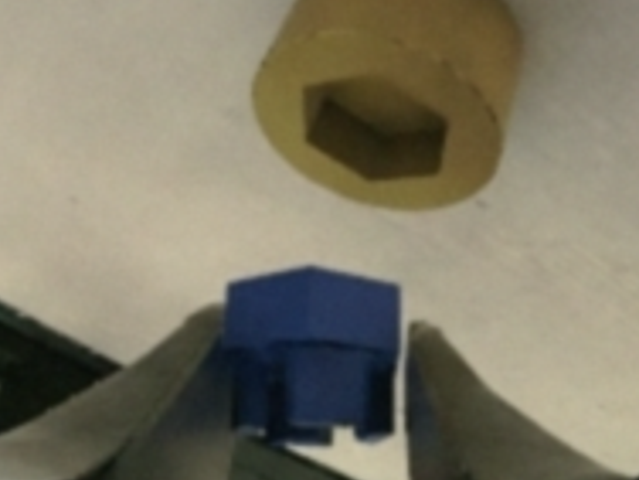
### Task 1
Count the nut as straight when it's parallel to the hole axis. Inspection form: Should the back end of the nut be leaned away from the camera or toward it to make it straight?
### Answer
The back end should be leaned 7° toward the camera.
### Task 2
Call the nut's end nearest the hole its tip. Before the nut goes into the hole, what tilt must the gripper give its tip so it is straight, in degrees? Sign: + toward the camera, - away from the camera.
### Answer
-7°
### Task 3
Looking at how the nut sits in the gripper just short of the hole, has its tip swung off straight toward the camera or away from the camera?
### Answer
Its tip has swung 7° toward the camera.
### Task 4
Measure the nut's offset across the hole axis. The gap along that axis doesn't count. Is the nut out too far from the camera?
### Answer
No
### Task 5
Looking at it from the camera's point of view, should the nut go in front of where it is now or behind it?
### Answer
behind
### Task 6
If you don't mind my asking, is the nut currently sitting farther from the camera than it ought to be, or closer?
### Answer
closer
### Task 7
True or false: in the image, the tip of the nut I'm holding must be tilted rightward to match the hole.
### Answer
True
